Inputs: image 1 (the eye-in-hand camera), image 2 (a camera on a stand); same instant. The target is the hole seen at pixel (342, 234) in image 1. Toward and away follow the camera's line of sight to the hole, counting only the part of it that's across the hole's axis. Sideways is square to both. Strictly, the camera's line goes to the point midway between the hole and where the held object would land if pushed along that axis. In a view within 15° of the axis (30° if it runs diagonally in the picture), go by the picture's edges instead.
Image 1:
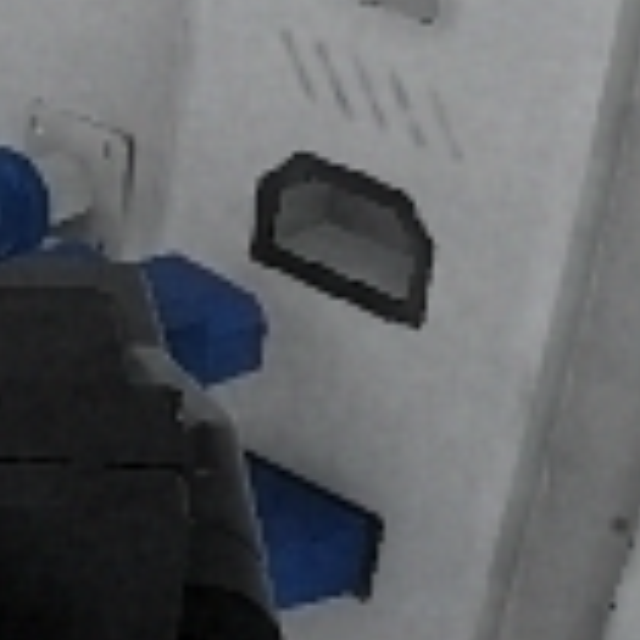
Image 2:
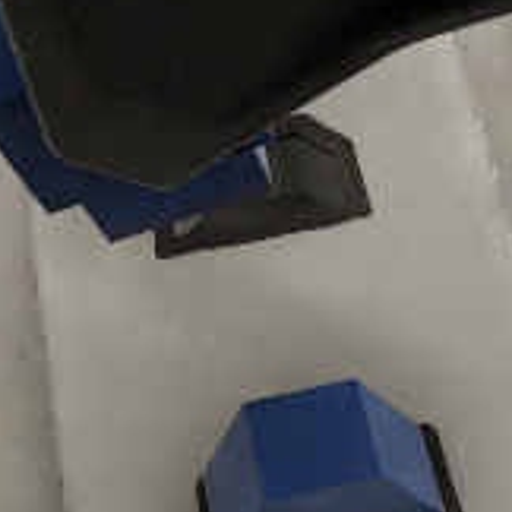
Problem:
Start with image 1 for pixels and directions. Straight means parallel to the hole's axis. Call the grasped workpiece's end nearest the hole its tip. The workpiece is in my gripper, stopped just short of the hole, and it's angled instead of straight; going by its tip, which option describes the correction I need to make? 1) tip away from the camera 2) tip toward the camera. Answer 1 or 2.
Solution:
1

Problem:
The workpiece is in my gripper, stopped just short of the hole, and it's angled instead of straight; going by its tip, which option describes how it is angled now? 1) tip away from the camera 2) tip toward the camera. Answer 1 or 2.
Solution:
2

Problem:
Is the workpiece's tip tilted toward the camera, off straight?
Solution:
Yes.

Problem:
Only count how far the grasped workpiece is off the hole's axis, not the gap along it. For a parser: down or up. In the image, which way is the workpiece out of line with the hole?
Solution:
down

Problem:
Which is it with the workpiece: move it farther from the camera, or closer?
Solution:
Move it closer to the camera, 9.9 mm.

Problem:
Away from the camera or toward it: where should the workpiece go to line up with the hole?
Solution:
Toward it

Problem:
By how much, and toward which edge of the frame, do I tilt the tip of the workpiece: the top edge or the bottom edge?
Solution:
6° toward the top edge
